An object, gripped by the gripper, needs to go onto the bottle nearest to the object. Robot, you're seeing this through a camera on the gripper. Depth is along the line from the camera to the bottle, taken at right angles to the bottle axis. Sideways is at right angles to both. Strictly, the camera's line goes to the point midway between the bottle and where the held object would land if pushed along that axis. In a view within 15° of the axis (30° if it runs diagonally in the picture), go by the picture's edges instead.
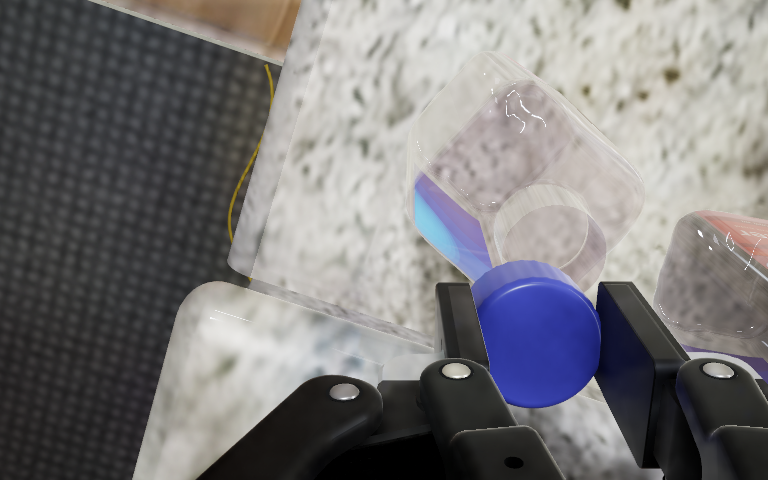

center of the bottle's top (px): (553, 255)
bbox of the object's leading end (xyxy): [458, 259, 588, 384]
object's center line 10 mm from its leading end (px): (530, 336)
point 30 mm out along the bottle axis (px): (578, 302)
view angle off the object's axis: 19.5 degrees
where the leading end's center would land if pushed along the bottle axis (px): (516, 303)
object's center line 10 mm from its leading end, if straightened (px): (529, 341)
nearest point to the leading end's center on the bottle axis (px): (562, 272)
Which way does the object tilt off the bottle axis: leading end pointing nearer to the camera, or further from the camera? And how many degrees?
5.9 degrees further
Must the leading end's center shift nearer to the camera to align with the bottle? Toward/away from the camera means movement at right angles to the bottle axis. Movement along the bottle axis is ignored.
yes
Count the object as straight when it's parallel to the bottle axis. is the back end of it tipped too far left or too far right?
right
